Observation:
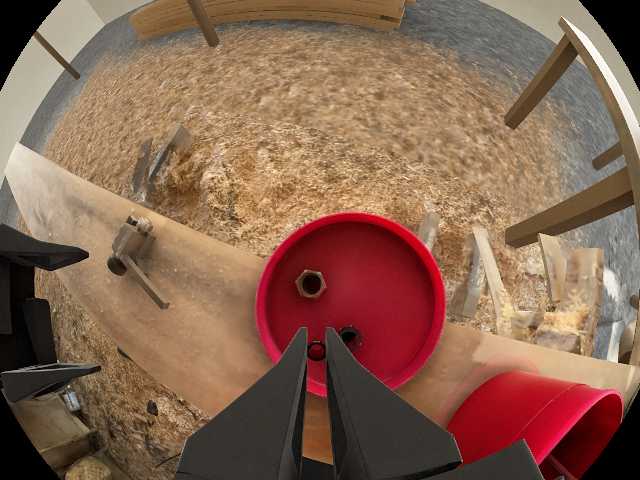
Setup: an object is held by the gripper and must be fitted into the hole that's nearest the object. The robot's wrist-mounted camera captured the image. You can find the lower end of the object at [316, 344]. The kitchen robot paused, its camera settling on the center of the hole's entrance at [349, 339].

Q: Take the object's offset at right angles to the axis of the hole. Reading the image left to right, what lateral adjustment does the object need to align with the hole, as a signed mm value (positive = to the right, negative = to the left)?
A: +17 mm

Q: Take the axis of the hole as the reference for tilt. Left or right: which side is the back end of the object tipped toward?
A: Right

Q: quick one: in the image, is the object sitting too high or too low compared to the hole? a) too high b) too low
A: a

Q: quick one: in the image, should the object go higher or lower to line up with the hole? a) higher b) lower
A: b

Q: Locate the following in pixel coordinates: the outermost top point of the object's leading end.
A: [316, 334]

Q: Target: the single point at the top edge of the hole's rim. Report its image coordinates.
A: [349, 331]

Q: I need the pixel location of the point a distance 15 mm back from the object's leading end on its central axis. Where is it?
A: [316, 351]

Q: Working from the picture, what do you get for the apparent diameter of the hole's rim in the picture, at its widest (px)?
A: 18 px

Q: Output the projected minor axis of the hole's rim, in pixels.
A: 17 px

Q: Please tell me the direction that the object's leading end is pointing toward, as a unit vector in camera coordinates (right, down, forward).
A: [-0.02, 0.20, 0.98]

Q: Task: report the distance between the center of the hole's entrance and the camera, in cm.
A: 14.5 cm

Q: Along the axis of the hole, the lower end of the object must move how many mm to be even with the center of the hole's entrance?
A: Hard to tell from nearly end-on: probably 8 to 23 mm. A side view would settle it.

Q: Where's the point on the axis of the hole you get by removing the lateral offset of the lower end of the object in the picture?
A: [350, 347]

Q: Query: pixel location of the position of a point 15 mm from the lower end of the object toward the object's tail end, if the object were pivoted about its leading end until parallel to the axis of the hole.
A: [313, 351]

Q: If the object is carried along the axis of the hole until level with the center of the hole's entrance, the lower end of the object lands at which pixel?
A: [319, 337]
